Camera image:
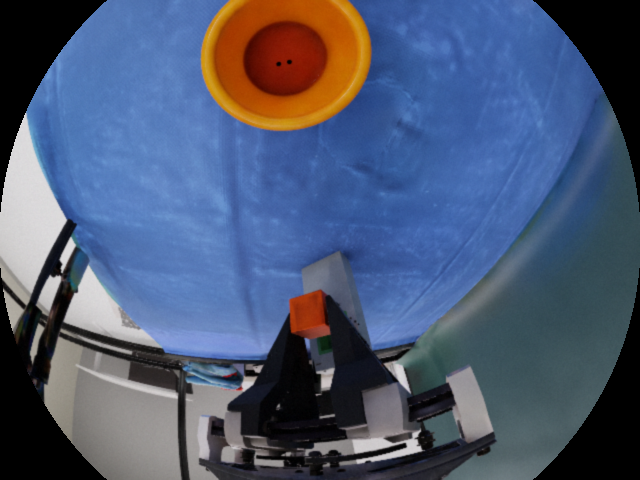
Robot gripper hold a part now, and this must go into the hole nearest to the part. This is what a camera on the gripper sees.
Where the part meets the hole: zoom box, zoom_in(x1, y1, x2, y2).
zoom_in(280, 280, 380, 380)
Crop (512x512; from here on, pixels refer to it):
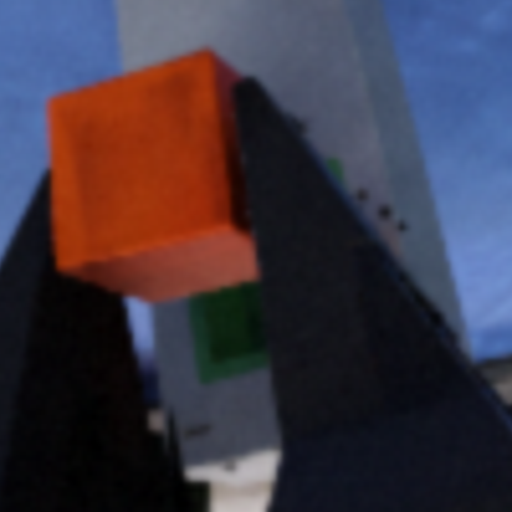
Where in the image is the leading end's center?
(215, 206)
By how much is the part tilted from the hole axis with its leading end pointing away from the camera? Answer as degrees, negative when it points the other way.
5.4
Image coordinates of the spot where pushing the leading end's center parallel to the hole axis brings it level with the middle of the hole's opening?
(300, 250)
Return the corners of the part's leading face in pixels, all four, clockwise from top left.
(131, 150), (282, 106), (309, 267), (146, 305)
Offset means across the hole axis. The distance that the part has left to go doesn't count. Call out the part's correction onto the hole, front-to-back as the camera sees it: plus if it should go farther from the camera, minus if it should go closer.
+3.3 mm
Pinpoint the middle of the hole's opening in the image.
(269, 271)
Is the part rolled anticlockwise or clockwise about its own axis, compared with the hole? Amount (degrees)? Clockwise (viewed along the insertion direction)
Clockwise, 2.8 degrees
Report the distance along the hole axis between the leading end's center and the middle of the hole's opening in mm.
27.5 mm
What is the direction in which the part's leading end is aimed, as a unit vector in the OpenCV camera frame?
[0.44, 0.54, 0.72]
